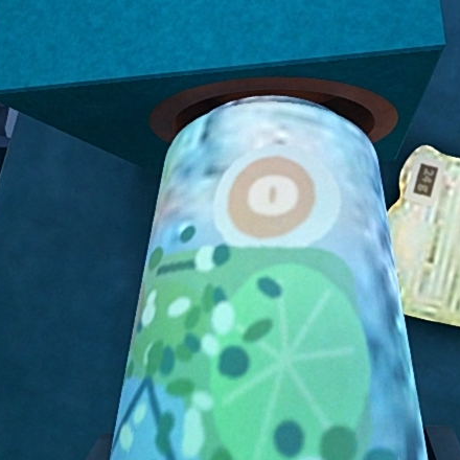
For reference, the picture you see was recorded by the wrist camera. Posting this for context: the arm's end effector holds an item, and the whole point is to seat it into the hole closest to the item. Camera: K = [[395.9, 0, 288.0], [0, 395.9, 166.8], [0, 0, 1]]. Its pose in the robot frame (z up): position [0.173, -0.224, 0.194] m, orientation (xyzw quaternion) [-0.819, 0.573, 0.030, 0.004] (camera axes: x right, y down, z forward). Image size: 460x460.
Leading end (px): [272, 149]
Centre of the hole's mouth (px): [275, 131]
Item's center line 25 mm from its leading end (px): [272, 233]
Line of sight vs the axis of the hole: 71°
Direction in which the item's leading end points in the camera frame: [-0.02, -0.84, 0.54]
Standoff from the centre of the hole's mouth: 9 mm
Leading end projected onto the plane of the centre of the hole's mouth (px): [272, 117]
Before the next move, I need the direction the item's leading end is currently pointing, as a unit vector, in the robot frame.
[0.76, 0.33, -0.56]
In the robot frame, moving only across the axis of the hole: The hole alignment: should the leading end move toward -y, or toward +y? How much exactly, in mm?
-y, 1 mm
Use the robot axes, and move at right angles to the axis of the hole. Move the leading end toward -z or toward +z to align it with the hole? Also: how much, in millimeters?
-z, 11 mm
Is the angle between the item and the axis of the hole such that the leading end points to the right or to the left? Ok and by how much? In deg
Right, 1°
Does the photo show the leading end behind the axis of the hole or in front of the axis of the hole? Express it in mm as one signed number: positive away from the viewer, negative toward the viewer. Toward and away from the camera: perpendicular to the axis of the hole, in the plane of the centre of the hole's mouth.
-11
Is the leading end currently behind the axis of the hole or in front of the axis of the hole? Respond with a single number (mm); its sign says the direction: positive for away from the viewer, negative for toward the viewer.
-11
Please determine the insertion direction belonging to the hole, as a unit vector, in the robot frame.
[0.89, 0.37, -0.26]
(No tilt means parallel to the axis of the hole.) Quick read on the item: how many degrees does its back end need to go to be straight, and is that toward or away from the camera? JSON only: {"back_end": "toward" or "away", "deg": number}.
{"back_end": "away", "deg": 19}
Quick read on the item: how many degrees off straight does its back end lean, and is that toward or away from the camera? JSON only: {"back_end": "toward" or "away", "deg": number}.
{"back_end": "toward", "deg": 19}
